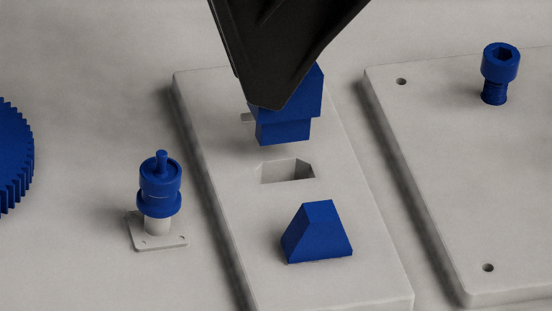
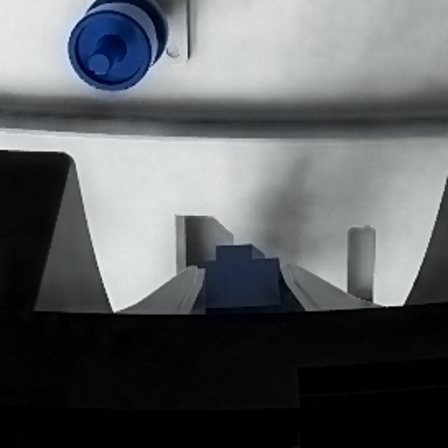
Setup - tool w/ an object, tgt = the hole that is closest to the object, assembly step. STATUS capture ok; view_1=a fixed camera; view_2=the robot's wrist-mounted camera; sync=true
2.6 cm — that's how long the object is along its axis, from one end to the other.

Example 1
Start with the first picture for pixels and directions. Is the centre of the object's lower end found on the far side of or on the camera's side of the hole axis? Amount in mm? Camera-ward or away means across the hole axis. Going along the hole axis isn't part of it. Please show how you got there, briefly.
The first picture: leading end at (281, 136), hole at (283, 170)
The second picture: leading end at (242, 287), hole at (205, 263)
Let g be the gap along the axis, d the offset away from the first picture's camera, and s the offset to the right in the first picture
s ≈ -2.0 mm
In the first picture it looks 10.8 mm out along the axis: 0.74 g + 0.67 d = 10.8
In the second picture it looks 7.0 mm across the axis (right is positive): 1.0 d - 0.09 s = 7.0
Solving: g = 8.4 mm, d = 6.8 mm
So: Far side, 6.8 mm
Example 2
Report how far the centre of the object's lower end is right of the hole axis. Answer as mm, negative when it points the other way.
-2.0
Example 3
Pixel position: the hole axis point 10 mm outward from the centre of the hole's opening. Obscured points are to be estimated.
(286, 147)
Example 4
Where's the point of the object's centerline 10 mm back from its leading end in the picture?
(283, 110)
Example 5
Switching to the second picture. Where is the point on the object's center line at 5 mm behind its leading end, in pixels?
(242, 300)
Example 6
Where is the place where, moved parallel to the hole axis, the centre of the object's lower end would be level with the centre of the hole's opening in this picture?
(246, 266)
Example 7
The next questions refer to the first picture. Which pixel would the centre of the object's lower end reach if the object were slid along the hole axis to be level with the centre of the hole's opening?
(279, 155)
